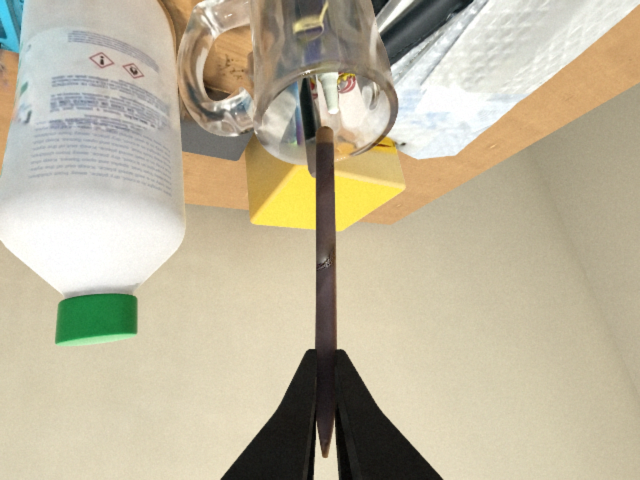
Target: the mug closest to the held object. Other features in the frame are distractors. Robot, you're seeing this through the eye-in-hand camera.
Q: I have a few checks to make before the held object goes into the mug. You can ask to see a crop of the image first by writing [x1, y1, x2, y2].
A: [180, 0, 460, 280]
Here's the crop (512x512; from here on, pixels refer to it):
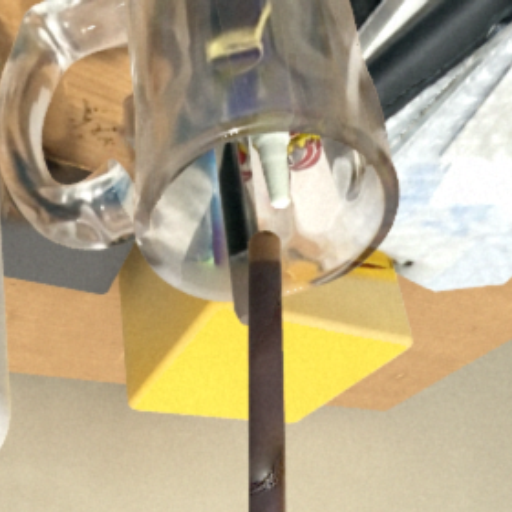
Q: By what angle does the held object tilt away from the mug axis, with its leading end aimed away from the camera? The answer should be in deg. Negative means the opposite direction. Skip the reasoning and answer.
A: 1
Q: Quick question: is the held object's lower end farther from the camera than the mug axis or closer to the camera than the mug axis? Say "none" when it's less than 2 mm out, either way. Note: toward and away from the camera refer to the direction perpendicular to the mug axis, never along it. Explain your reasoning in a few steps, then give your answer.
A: Leading end at (264, 237), mug at (268, 231)
Gap along the axis ≈ 13.3 mm
Pushed straight in, it lands at (257, 194)
Its miss has a component of 38.6 px closer to the camera
Scale that way ≈ 2.63 px/mm
Offset = 38.6 / 2.63 = 14.7 mm
So: closer
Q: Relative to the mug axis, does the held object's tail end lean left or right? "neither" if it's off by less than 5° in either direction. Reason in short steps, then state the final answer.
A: Leading end at (264, 237)
50 mm back along its center line: (265, 430)
If it were straight, that would be at (298, 427)
The difference has a component of 32.9 px left
At about 4.65 px/mm, that's 32.9 / 4.65 = 7.1 mm
Its tail end leans asin(7.1 / 50) = 8° that way, so its leading end points right
So: left
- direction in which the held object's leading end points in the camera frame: [0.00, -0.94, 0.33]
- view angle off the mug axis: 51°
